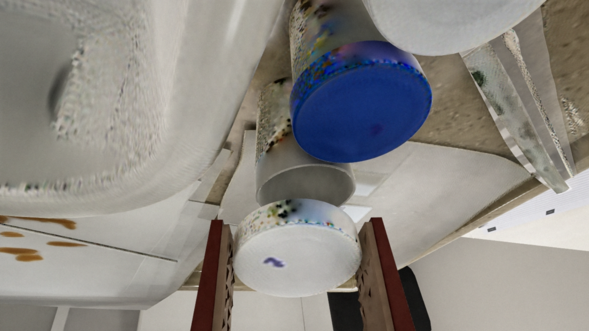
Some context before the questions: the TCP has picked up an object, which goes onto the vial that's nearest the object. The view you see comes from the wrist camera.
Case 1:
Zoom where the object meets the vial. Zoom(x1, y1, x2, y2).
zoom(150, 61, 420, 331)
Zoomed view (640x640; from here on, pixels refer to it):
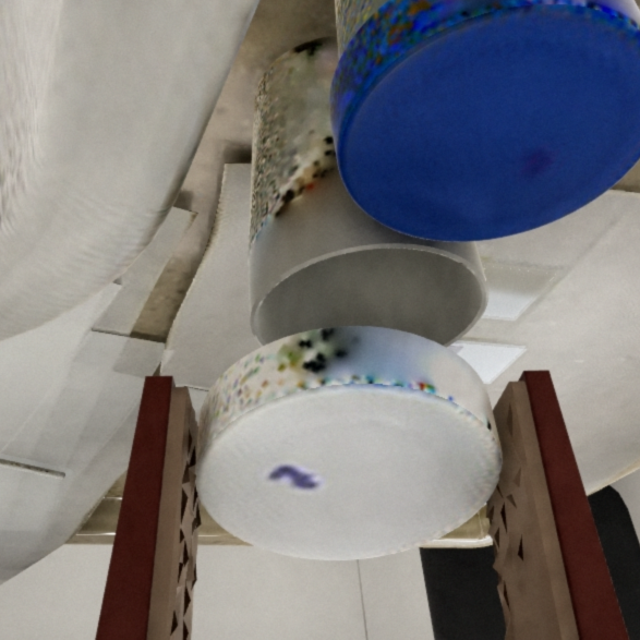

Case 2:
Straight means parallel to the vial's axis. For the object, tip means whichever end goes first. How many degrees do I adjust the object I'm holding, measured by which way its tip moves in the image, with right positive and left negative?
-2°

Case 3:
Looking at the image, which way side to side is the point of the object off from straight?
Right

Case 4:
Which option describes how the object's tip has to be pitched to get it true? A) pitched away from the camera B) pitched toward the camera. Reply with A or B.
B

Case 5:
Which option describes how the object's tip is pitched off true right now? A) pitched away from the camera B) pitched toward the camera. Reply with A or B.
A

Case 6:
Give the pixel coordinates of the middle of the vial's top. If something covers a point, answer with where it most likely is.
(370, 317)

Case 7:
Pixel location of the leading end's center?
(345, 425)

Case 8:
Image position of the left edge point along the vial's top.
(251, 334)

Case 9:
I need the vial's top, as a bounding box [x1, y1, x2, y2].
[250, 245, 489, 373]

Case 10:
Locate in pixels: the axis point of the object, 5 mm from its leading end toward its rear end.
(348, 454)

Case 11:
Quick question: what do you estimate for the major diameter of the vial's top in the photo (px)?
241 px

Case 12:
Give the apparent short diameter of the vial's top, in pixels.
124 px

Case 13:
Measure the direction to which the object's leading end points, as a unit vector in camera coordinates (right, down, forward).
[-0.06, -0.64, 0.77]

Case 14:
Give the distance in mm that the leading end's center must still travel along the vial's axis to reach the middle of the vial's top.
17.9 mm

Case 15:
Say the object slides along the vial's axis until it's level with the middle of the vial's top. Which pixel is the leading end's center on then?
(333, 322)

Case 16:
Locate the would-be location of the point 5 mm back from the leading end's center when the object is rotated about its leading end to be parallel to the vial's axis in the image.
(349, 458)
